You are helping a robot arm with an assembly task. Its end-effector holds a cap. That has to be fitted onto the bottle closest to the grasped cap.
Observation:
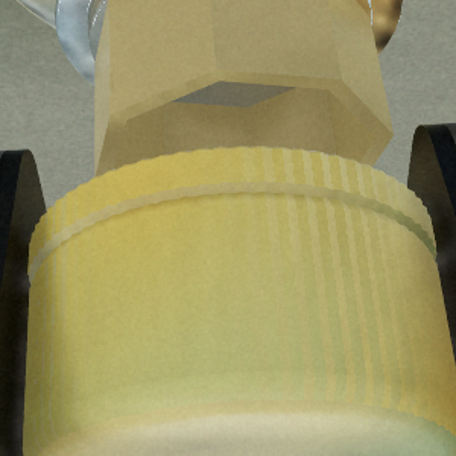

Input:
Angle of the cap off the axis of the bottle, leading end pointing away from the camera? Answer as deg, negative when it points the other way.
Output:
0
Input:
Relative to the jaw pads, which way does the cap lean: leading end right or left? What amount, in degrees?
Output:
0°
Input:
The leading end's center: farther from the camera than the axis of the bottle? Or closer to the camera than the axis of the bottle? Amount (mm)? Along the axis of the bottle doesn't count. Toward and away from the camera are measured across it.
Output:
closer, 1.8 mm
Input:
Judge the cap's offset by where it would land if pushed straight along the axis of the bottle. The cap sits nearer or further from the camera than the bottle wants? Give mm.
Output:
Nearer, 1.8 mm.
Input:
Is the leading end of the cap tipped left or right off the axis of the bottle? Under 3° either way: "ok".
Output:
ok
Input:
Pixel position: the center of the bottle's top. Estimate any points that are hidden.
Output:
(241, 157)
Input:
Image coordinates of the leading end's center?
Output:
(229, 250)
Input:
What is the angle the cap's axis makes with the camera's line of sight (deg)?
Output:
64°
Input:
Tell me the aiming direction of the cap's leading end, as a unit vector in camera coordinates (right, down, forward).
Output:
[-0.03, -0.81, 0.58]
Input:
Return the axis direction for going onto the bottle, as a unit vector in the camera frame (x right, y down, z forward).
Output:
[-0.04, -0.81, 0.58]
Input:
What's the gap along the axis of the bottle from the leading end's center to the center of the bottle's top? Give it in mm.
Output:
9.5 mm
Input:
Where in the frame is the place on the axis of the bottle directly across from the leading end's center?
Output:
(251, 259)
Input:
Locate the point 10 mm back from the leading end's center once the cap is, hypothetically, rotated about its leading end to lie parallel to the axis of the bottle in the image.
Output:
(240, 376)
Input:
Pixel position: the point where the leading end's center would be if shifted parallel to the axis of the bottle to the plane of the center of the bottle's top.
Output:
(221, 147)
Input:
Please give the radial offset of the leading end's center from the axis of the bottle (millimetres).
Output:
2.4 mm
